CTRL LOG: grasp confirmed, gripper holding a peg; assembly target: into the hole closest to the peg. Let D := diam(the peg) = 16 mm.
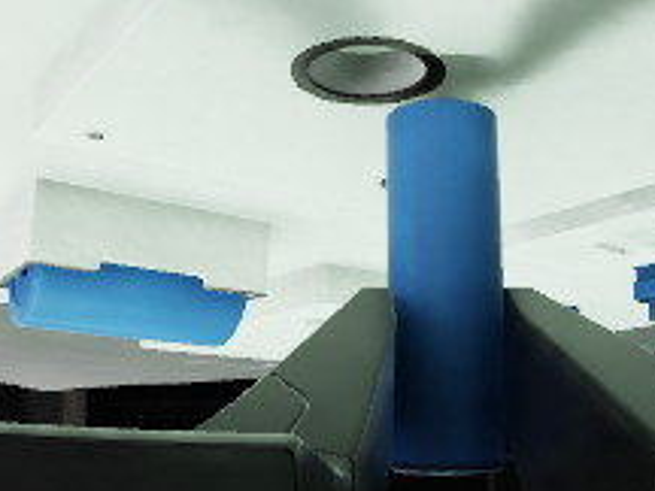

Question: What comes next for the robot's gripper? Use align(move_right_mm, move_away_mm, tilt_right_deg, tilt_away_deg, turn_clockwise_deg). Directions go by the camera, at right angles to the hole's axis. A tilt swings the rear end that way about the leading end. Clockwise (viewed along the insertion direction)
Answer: align(-10.5, -1.8, 0, -5, 0)
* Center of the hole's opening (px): [366, 73]
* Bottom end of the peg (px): [441, 116]
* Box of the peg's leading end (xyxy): [385, 97, 496, 132]
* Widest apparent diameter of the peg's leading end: 111 px
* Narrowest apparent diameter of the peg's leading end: 36 px
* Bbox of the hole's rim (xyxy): [306, 45, 426, 98]
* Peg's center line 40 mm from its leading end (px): [446, 400]
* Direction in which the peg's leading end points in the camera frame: [0.00, -0.99, 0.15]
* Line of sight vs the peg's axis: 71°
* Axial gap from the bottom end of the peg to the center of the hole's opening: 6.1 mm
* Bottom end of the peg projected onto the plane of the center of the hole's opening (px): [439, 77]
